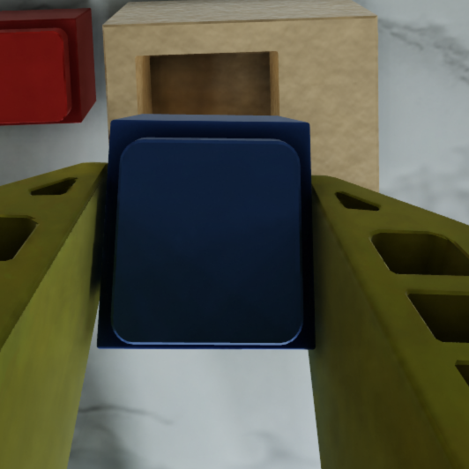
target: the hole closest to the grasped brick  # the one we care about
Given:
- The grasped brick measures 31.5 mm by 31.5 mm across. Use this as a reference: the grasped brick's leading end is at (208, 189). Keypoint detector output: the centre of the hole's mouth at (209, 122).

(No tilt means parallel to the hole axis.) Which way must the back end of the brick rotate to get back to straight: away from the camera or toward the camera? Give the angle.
Away from the camera, 19.0°
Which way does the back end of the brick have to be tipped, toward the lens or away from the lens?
Away from the lens
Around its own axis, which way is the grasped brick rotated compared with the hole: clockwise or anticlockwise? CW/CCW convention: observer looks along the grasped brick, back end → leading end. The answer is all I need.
clockwise
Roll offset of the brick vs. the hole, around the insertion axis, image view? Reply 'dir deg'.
cw 3.0
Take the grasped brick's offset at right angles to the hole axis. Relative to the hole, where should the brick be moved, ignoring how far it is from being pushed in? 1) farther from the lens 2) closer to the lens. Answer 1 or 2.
2
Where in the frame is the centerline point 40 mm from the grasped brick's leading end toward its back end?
(208, 233)
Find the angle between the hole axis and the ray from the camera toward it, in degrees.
21.3°
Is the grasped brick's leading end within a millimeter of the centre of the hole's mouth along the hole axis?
no
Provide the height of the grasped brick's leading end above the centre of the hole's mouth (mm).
20.9 mm
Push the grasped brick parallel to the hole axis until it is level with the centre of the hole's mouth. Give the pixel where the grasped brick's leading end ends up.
(210, 148)
